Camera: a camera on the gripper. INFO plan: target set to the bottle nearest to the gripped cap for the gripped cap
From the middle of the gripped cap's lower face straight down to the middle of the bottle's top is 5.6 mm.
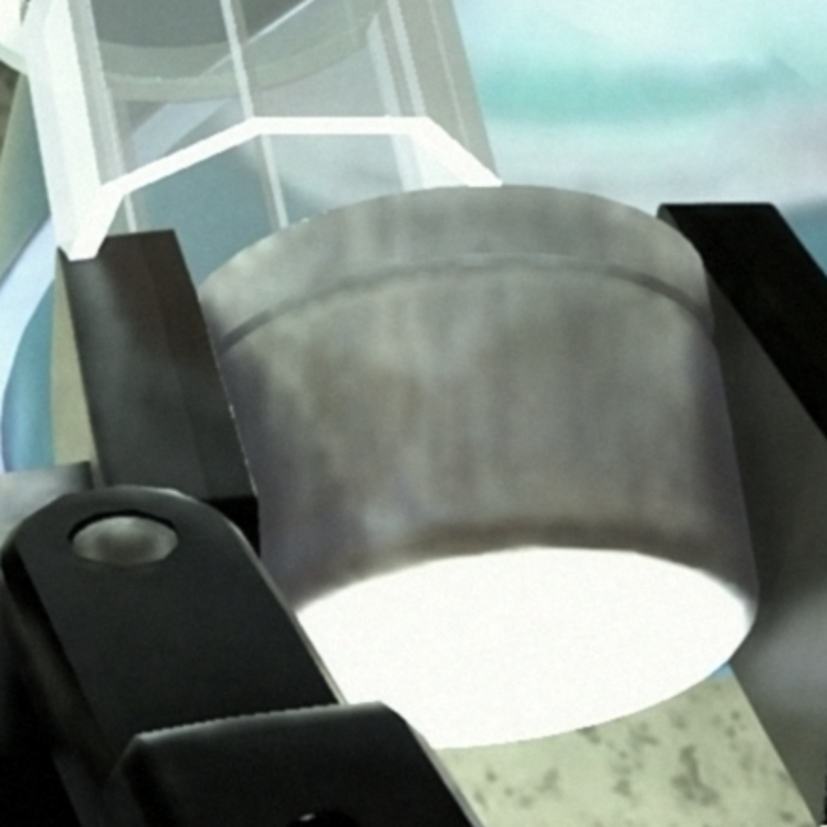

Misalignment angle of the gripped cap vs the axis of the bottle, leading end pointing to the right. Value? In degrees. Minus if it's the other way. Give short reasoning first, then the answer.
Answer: Leading end at [437, 311]
20 mm back along its center line: [483, 627]
If it were straight, that would be at [513, 622]
The difference has a component of 30.3 px to the left
At about 17.86 px/mm, that's 30.3 / 17.86 = 1.7 mm
Its tail end leans asin(1.7 / 20) = 5° that way, so its leading end points to the right
Answer: +5
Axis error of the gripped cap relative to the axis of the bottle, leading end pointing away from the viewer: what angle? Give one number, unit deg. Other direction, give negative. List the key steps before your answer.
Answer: If it were straight, the gripped cap would be seen about 64° from end-on
It's seen about 64° from end-on
Its tail end leans 64 - 64 = 0°
Answer: 0
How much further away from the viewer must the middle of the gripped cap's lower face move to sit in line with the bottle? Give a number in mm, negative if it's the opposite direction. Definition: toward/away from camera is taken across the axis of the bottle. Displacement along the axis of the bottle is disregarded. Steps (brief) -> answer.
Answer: Leading end at [437, 311], bottle at [280, 232]
Gap along the axis ≈ 5.6 mm
Pushed straight on, it lands at [417, 231]
Its miss has a component of 29.7 px away from the viewer
Scale that way ≈ 7.87 px/mm
Offset = 29.7 / 7.87 = 3.8 mm
Answer: -3.8
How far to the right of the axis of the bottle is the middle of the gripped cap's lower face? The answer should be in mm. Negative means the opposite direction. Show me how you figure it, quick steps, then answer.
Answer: Leading end at [437, 311], bottle at [280, 232]
Gap along the axis ≈ 5.6 mm
Pushed straight on, it lands at [417, 231]
Its miss has a component of 133.8 px to the right
Scale that way ≈ 16.62 px/mm
Offset = 133.8 / 16.62 = 8.1 mm
Answer: +8.1
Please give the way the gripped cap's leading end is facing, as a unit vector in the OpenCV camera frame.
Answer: [-0.08, -0.87, 0.49]
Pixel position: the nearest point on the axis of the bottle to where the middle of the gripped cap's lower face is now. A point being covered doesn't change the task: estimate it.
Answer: [298, 314]
